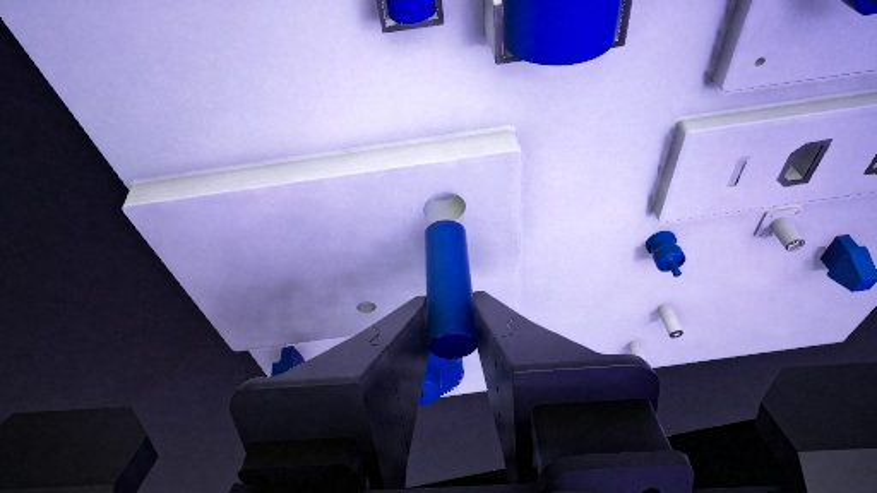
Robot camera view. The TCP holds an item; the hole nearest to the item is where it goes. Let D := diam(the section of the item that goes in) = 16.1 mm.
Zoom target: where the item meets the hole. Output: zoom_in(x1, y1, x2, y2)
zoom_in(330, 160, 540, 370)
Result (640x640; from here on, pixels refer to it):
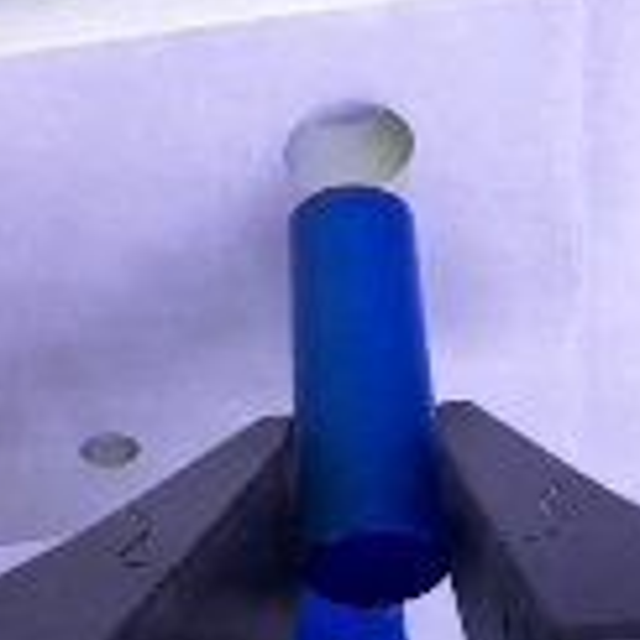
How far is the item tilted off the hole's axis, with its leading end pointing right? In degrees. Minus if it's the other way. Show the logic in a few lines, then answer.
Leading end at [351, 226]
30 mm back along its center line: [364, 419]
If it were straight, that would be at [379, 417]
The difference has a component of 15.2 px left
At about 8.93 px/mm, that's 15.2 / 8.93 = 1.7 mm
Its back end leans asin(1.7 / 30) = 3° that way, so its leading end points right
Answer: 3
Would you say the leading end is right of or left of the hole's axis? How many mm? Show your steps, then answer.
Leading end at [351, 226], hole at [349, 151]
Gap along the axis ≈ 13.6 mm
Pushed straight in, it lands at [340, 152]
Its miss has a component of 9.4 px left
Scale that way ≈ 7.65 px/mm
Offset = 9.4 / 7.65 = 1.2 mm
Answer: 1.2 mm left
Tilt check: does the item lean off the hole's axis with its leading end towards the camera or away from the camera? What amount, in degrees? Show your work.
If it were straight, the item would be seen about 47° from end-on
It's seen about 47° from end-on
Its back end leans 47 - 47 = 0°
Answer: 0 degrees
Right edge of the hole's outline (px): [413, 141]
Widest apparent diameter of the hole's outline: 129 px
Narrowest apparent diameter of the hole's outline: 91 px
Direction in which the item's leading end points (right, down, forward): [-0.04, -0.74, 0.67]
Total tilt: 3 degrees
